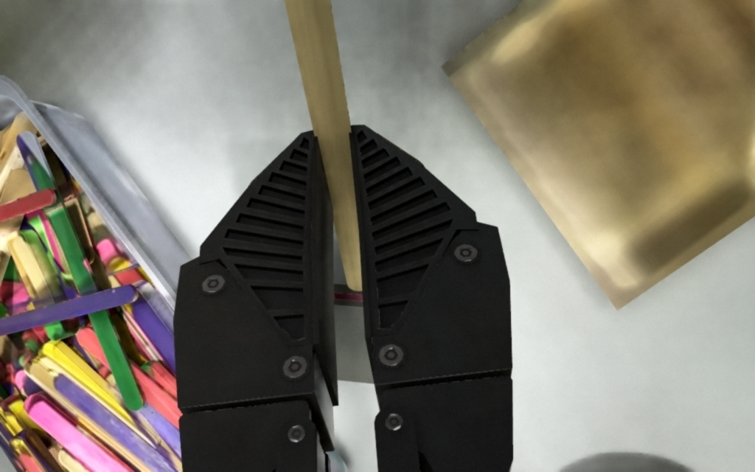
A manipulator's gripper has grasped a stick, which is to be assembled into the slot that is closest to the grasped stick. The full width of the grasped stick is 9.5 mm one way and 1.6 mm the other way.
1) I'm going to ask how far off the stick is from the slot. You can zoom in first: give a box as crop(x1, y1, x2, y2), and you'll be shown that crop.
crop(300, 220, 430, 350)
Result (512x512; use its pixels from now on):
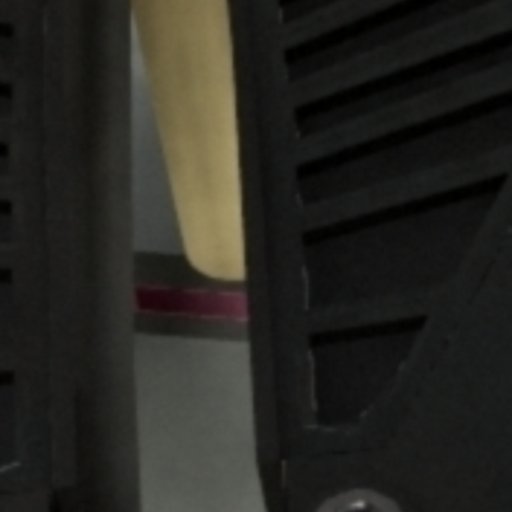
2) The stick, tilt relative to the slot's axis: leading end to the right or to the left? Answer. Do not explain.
Right
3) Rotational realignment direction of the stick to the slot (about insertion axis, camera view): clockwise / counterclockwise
clockwise
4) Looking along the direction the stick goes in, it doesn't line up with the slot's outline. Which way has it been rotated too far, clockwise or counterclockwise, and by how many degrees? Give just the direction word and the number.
counterclockwise 12
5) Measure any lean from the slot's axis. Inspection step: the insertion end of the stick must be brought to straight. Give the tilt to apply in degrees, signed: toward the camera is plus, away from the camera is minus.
4°
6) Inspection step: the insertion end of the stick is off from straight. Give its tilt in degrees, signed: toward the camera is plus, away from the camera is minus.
-4°
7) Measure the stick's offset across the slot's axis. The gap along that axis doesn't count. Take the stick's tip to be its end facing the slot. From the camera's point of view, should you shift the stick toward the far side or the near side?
The near side
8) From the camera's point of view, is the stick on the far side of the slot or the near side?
The far side
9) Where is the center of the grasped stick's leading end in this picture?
(247, 271)
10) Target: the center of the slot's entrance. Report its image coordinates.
(189, 302)
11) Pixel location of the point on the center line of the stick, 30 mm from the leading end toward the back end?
(203, 43)
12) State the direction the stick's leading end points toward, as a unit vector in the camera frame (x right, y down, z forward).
[0.09, 0.66, 0.75]
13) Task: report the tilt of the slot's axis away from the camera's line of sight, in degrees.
40°
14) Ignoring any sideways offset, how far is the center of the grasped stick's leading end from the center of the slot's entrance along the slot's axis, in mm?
1.0 mm
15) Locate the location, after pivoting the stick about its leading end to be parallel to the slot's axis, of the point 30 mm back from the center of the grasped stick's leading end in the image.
(213, 22)
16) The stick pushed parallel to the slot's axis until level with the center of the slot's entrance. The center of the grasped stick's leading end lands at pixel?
(248, 279)
